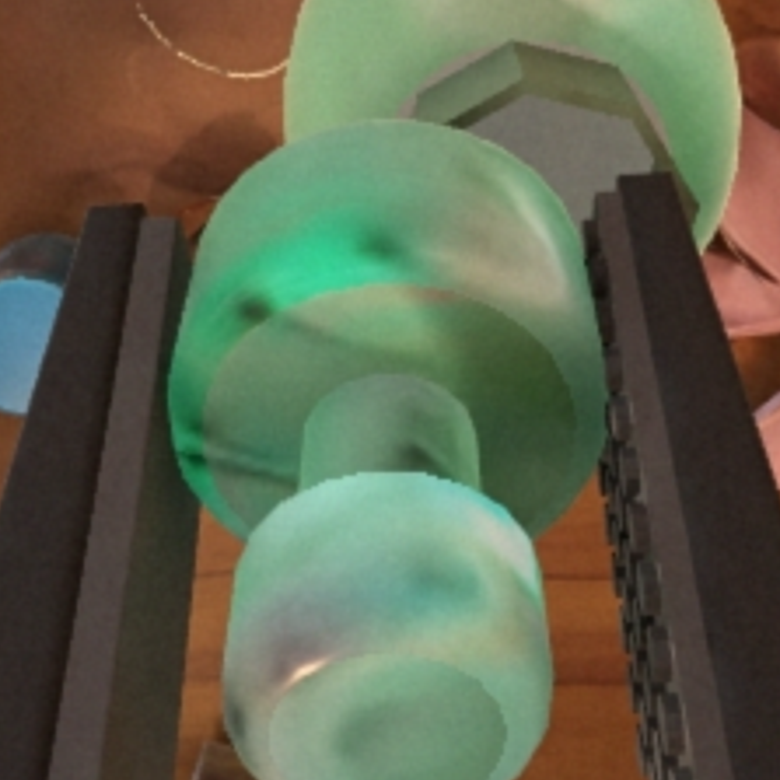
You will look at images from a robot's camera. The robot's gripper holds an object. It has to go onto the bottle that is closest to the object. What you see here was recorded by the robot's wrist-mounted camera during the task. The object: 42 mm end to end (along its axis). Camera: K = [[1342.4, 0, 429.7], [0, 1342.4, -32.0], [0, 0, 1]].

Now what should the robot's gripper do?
Tilt the object's tail end 12.8° toward the viewer, pivoting on its leading end. Shift the object 14.0 mm to the right and 1.4 mm toward the viewer. Then slide it straight on.
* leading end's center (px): (390, 286)
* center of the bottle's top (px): (543, 227)
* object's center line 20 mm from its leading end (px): (389, 456)
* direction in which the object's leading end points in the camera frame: [-0.02, -0.40, 0.92]
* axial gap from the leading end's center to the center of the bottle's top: 5.9 mm
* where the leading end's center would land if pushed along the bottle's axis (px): (391, 259)
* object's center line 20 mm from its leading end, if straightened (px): (386, 403)
